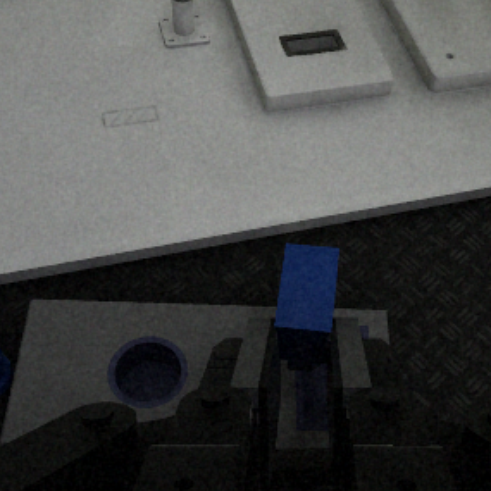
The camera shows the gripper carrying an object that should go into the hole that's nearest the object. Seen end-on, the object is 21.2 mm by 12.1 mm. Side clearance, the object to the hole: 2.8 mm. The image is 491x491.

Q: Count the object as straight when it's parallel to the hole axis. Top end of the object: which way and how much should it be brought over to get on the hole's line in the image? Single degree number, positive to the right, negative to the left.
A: 4°
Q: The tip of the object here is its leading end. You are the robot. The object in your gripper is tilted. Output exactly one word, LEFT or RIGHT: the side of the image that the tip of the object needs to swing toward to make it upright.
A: LEFT
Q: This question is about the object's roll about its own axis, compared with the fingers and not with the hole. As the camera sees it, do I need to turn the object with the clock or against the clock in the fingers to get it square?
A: against
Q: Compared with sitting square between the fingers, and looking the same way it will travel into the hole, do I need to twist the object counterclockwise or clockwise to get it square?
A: counterclockwise
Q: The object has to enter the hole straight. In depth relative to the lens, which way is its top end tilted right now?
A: Toward the lens
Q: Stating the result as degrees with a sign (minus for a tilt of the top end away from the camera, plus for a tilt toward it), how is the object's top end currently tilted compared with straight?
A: +4°
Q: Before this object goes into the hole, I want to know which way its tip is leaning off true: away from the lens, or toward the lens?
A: Away from the lens
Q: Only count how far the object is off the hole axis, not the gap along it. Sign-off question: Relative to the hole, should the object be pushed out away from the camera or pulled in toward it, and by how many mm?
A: Out away from the camera, 2.3 mm
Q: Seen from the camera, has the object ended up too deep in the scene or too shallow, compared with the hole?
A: Too shallow
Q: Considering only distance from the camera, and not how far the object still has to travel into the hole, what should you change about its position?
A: Move it farther from the camera
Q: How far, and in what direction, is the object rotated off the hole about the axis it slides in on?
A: 7 degrees clockwise
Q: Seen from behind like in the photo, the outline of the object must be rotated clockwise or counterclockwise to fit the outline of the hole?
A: counterclockwise
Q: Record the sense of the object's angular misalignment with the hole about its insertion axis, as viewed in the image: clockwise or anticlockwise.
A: clockwise
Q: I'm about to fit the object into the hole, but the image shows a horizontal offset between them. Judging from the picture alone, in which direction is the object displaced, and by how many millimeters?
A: Left, 9.1 mm.
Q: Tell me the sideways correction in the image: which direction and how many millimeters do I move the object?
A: Right, 9.1 mm
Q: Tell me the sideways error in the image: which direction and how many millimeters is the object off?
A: Left, 9.1 mm
